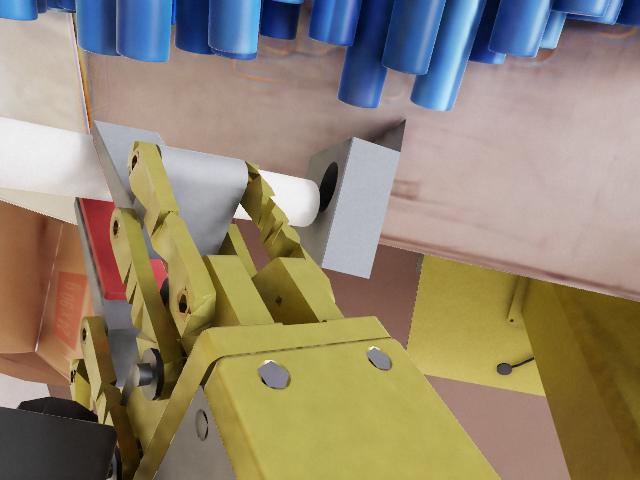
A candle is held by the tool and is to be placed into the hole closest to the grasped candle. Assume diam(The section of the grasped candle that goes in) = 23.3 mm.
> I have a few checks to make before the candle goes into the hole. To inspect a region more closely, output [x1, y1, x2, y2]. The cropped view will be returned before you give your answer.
[240, 150, 380, 290]
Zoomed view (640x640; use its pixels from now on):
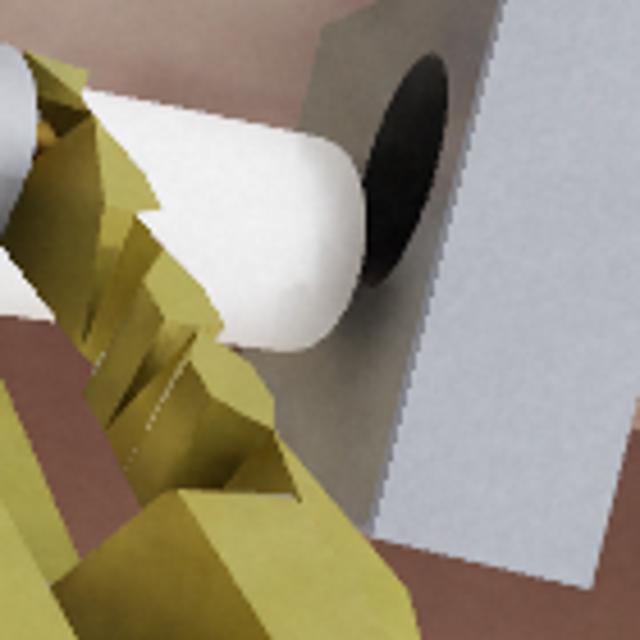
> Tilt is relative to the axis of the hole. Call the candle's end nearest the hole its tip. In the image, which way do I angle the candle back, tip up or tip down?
Tip down
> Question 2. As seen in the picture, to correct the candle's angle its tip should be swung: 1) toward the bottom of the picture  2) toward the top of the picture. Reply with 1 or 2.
1
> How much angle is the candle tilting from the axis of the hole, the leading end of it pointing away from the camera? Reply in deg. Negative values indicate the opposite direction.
20
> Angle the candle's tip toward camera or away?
toward
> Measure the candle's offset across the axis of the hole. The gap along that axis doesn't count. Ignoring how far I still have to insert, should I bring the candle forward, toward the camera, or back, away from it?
I should bring it forward.
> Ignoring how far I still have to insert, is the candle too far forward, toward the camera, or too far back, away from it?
It's too far back.
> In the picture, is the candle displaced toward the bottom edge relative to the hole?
Yes
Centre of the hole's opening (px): (398, 170)
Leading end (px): (307, 245)
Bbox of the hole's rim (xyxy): [353, 52, 448, 287]
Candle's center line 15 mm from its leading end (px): (189, 225)
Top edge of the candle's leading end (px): (329, 139)
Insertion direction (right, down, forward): [0.93, 0.24, 0.30]
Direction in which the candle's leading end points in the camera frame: [0.80, 0.09, 0.59]
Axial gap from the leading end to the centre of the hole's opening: 7 mm
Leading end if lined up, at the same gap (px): (342, 154)
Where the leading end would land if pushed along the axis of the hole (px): (362, 261)
